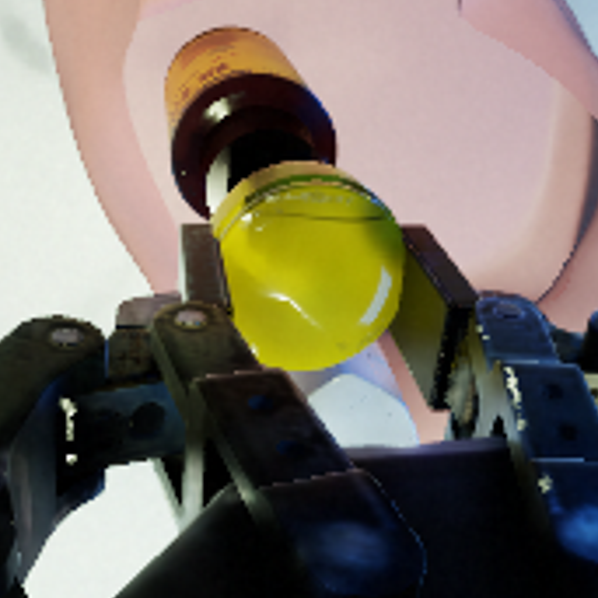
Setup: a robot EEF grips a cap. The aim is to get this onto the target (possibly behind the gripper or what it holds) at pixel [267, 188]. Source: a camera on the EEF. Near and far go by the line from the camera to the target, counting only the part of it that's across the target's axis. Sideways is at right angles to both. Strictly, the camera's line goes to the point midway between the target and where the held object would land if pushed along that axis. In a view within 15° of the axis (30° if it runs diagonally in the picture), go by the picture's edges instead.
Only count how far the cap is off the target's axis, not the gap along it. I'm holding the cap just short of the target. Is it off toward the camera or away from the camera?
It's off toward the camera.

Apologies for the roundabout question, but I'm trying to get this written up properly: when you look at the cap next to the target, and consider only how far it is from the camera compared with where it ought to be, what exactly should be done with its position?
Move it farther from the camera
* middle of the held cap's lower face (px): (297,255)
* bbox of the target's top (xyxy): [206, 129, 326, 243]
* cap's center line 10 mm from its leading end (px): (306,274)
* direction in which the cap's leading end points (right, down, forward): [-0.01, -0.27, 0.96]
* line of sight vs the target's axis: 22°
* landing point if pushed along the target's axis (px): (266,175)
